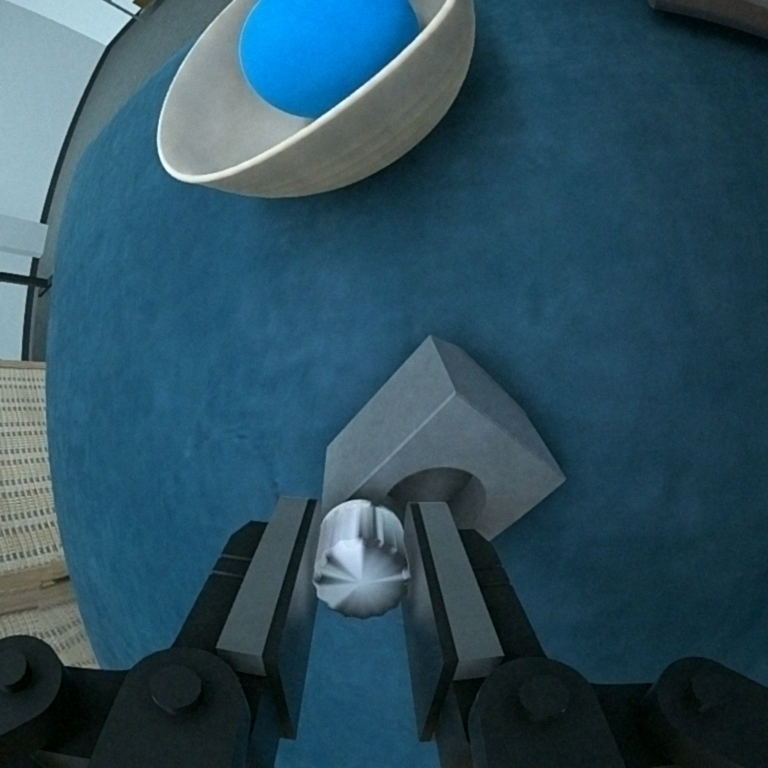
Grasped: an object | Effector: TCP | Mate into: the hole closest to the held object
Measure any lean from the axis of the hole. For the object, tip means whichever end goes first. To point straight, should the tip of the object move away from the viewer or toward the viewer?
toward
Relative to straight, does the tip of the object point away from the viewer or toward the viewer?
away
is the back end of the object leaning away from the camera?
no
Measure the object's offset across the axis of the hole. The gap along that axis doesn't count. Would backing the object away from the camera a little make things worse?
Yes
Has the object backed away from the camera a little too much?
Yes
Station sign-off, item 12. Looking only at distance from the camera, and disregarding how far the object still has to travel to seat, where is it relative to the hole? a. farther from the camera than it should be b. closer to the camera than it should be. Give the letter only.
a
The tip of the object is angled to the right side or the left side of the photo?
It is angled to the left side.
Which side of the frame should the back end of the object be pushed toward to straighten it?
Left
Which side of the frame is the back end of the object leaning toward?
Right
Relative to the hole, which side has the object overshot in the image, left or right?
Left
